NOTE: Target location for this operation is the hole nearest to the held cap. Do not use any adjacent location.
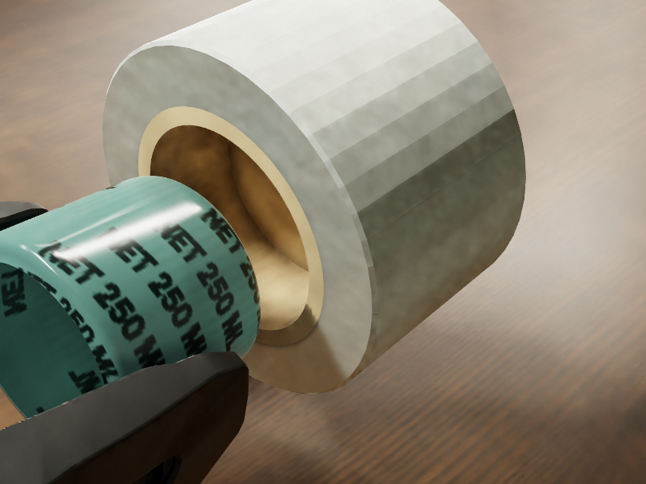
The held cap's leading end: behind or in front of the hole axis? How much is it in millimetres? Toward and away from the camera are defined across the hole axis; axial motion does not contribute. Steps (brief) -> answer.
Leading end at (189, 269), hole at (225, 232)
Gap along the axis ≈ 6.5 mm
Pushed straight in, it lands at (220, 249)
Its miss has a component of 13.4 px away from the viewer
Scale that way ≈ 3.39 px/mm
Offset = 13.4 / 3.39 = 4.0 mm
=> Behind, 4.0 mm
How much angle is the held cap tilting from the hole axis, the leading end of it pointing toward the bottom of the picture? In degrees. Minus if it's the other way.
1
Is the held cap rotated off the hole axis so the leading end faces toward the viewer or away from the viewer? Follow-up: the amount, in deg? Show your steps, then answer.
If it were straight, the held cap would be seen about 61° from end-on
It's seen about 54° from end-on
Its tail end leans 61 - 54 = 7° toward the viewer, so its leading end points away from the viewer
=> Away, 7°
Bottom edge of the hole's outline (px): (285, 327)
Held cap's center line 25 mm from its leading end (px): (56, 346)
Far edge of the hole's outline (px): (178, 260)
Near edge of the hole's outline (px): (281, 196)
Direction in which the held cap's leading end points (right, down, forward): [0.58, -0.43, 0.69]
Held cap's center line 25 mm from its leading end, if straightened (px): (50, 354)
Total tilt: 7°
